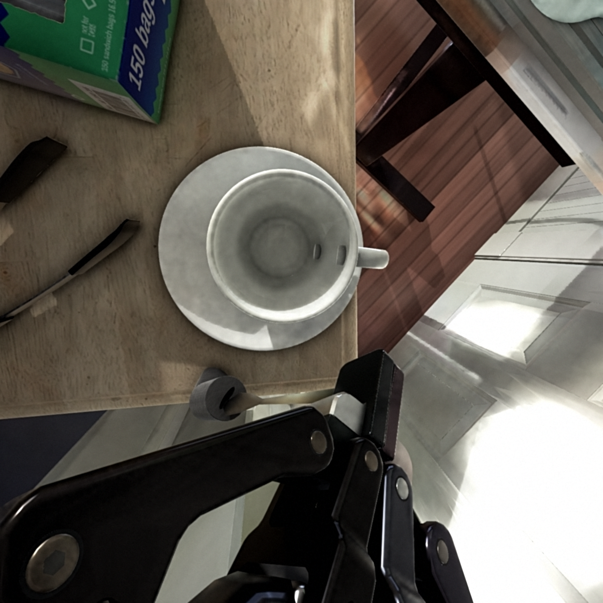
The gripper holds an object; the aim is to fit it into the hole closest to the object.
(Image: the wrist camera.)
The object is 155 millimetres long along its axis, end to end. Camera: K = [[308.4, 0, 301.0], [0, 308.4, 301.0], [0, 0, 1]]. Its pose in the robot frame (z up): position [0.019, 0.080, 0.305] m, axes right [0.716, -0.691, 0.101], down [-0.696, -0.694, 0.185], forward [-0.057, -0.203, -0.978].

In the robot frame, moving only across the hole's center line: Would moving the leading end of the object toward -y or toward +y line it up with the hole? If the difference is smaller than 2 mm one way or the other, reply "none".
none
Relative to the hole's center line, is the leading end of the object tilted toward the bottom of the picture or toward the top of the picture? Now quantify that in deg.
0 deg
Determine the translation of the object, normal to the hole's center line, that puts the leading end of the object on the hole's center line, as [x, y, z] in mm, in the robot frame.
[4.2, 1.2, -3.5]
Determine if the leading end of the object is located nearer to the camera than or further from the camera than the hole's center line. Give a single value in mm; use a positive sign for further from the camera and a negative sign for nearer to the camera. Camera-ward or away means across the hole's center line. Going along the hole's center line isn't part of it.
-2.9
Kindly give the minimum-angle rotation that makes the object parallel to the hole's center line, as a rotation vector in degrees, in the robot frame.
[0, 1, 0]
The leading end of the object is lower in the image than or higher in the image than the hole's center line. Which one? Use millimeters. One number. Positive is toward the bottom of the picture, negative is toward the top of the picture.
4.7
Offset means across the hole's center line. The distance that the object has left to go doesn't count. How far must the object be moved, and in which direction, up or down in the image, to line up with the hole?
4.7 mm up
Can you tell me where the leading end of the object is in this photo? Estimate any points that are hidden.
(226, 404)
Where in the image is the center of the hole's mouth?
(227, 397)
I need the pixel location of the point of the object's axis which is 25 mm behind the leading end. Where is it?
(238, 403)
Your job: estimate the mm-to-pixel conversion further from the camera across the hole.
1.3
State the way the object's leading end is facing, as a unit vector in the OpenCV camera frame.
[-0.53, 0.29, 0.80]
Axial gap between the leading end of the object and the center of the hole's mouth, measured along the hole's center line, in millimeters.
4.8 mm
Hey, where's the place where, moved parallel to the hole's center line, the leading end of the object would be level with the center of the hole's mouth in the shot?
(223, 404)
